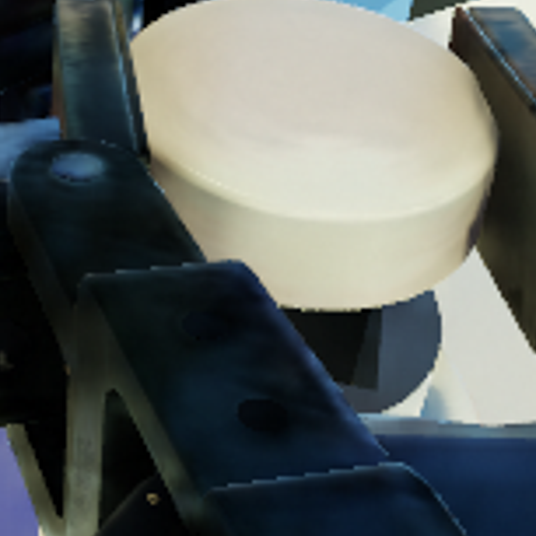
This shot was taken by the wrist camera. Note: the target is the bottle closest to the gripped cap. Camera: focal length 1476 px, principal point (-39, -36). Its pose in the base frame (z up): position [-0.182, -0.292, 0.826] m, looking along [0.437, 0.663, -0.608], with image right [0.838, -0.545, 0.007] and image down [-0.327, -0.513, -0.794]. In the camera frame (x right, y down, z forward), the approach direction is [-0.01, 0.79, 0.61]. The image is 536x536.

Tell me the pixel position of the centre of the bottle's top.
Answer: (292, 300)
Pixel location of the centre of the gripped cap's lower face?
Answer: (289, 182)
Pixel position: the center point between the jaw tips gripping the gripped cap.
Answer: (275, 79)
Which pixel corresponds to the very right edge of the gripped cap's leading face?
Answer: (480, 223)
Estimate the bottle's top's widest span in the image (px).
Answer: 302 px
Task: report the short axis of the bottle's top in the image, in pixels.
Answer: 219 px
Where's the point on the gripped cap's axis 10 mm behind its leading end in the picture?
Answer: (302, 108)
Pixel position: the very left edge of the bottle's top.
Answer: (148, 263)
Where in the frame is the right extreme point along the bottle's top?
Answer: (442, 338)
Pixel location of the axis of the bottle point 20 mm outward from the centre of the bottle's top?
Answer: (317, 182)
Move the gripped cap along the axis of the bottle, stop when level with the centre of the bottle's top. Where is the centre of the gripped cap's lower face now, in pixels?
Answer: (261, 317)
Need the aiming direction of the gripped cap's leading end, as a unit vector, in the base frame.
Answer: [-0.07, -0.09, -0.99]
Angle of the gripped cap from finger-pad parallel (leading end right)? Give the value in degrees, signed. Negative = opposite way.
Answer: -1
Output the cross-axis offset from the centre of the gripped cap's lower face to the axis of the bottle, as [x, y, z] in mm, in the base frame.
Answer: [4.8, 0.0, 0.0]
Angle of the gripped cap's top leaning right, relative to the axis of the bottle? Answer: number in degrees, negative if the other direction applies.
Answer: -1
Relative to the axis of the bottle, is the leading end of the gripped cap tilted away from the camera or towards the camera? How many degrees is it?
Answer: Towards, 6°
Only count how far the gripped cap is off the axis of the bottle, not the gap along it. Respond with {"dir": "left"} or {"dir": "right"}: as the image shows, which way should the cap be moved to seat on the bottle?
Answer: {"dir": "right"}
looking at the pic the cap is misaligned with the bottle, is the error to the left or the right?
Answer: to the left
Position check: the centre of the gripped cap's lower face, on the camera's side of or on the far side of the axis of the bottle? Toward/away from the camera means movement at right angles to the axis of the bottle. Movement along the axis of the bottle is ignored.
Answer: Camera's side
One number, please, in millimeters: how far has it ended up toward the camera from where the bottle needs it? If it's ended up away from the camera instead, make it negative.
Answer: +3.8 mm
